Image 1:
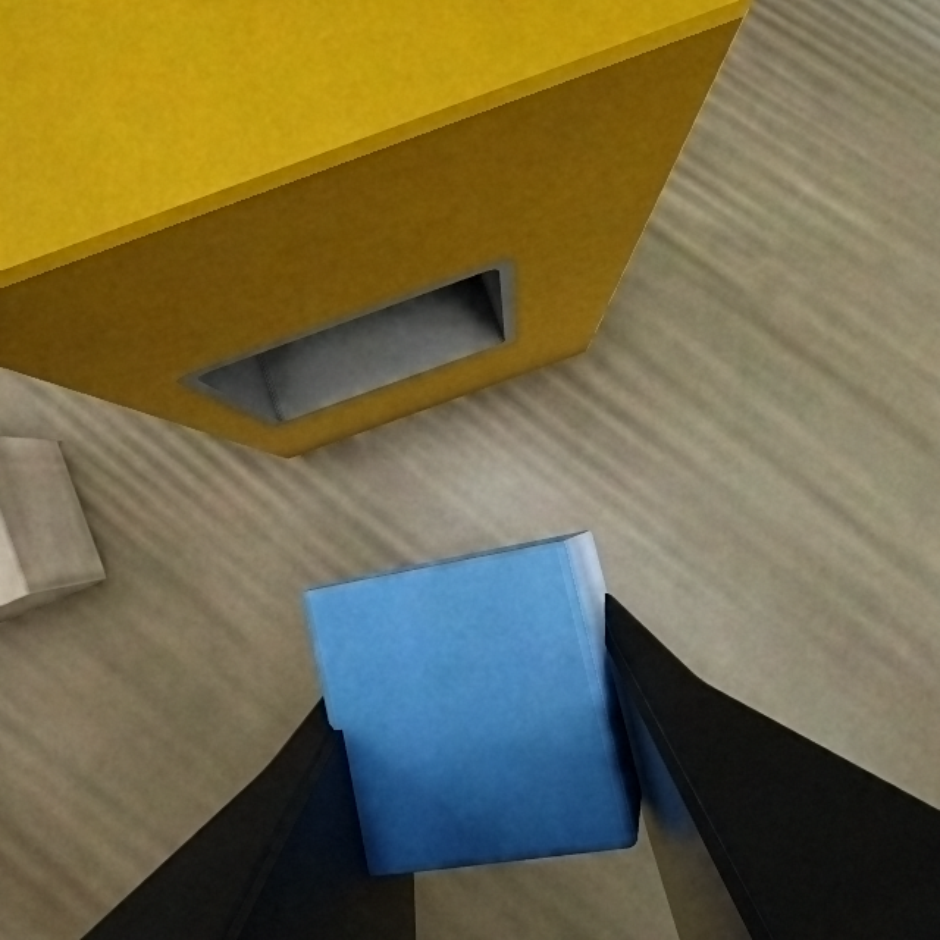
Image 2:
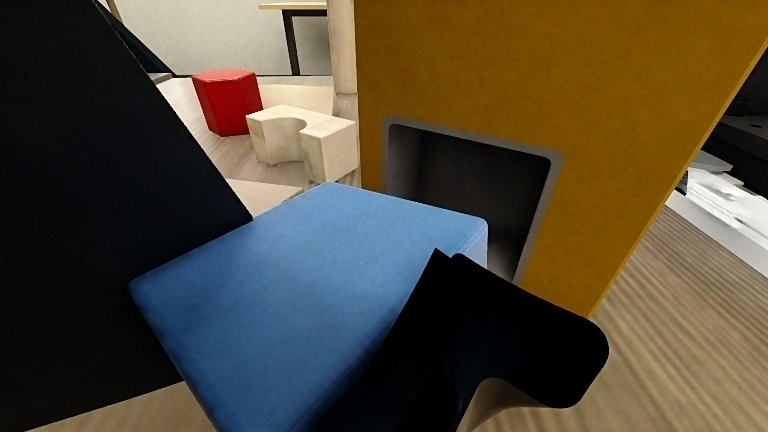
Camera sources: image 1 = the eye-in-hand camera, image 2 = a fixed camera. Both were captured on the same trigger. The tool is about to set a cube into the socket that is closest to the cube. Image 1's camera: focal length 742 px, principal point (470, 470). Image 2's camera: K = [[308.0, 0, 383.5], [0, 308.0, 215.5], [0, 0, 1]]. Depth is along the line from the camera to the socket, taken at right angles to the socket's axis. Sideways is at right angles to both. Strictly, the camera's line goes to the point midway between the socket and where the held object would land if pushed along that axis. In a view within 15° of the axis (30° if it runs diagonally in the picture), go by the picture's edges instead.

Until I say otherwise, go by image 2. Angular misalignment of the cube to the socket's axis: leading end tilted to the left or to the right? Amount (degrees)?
right, 8°

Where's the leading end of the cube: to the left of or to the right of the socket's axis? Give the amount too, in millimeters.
right, 0.5 mm

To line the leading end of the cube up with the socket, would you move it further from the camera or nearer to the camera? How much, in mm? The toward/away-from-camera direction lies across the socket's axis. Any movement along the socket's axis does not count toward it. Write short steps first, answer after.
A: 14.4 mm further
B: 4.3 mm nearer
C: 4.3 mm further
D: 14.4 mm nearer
Image 2: leading end at (402, 271), socket at (451, 205)
Image 1: leading end at (461, 556), socket at (374, 357)
Let g be the gap along the axis, d the offset away from image 2's camera, and s the offset to the right in image 2
s ≈ 0.5 mm
In image 2 it looks 13.4 mm out along the axis: 0.6 g + 0.8 d = 13.4
In image 1 it looks 25.9 mm out along the axis: 0.96 g + 0.25 d + 0.09 s = 25.9
Solving: g = 28.0 mm, d = -4.3 mm
Final answer: C

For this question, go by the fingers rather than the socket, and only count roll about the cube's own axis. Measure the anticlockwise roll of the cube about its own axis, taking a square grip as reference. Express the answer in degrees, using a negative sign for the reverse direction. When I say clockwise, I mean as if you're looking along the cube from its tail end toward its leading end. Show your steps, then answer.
Across its leading end, its midline runs from (341, 245) to (490, 309)
Square in the fingers, that would run from (339, 237) to (488, 319)
So it's rolled about 7° anticlockwise
Final answer: 7

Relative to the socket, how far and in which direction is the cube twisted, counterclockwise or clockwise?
It's twisted 11° counterclockwise.
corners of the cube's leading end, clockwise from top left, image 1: (296, 591), (385, 570), (591, 529), (571, 537)
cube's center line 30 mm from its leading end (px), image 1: (511, 809)
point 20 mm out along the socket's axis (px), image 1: (425, 502)
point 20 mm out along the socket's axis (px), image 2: (411, 254)
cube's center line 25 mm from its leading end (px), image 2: (268, 391)
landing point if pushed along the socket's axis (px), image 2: (462, 195)
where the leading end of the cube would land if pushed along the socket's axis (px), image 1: (386, 344)

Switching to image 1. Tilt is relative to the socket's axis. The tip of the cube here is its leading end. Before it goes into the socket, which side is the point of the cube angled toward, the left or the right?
It's angled toward the right.

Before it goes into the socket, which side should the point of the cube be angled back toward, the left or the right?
It should be angled back toward the left.
